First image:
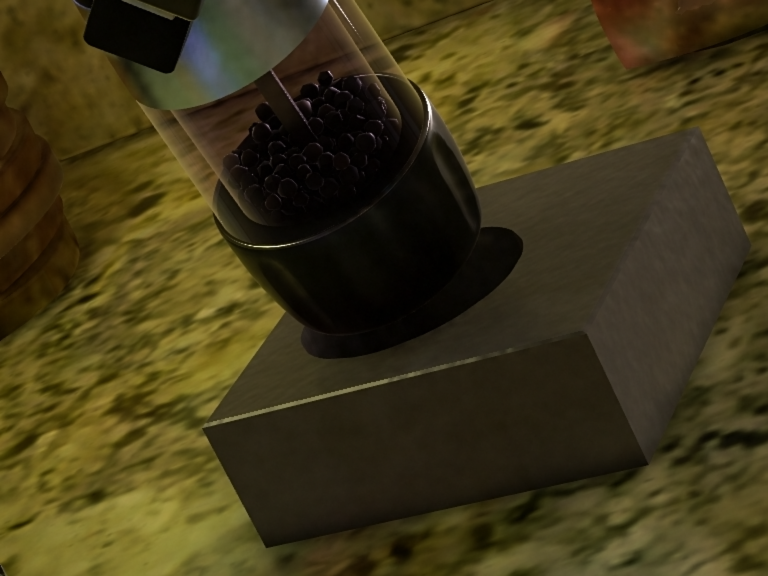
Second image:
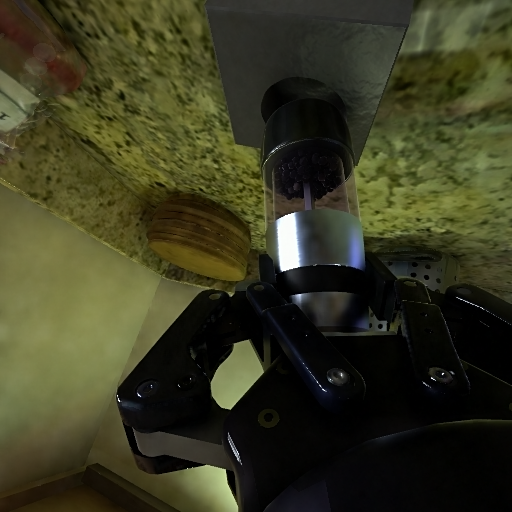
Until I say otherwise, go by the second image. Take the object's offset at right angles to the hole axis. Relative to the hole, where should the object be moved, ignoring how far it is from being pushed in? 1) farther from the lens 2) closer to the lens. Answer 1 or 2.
1

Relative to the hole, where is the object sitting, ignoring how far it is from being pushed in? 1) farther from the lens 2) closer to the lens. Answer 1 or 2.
2

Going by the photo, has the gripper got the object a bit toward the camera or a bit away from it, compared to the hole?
A bit toward the camera, 0.7 mm.

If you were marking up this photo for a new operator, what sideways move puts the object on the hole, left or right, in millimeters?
Left, 3.5 mm

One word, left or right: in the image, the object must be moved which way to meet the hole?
left

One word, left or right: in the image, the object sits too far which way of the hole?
right

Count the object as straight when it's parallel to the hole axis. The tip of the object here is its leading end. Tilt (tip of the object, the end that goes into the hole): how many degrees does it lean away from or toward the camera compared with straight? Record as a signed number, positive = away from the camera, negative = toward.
5°

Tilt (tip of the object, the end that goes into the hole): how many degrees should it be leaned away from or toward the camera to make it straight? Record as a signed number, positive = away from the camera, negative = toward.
-5°

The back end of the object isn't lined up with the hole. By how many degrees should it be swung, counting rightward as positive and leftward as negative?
-16°
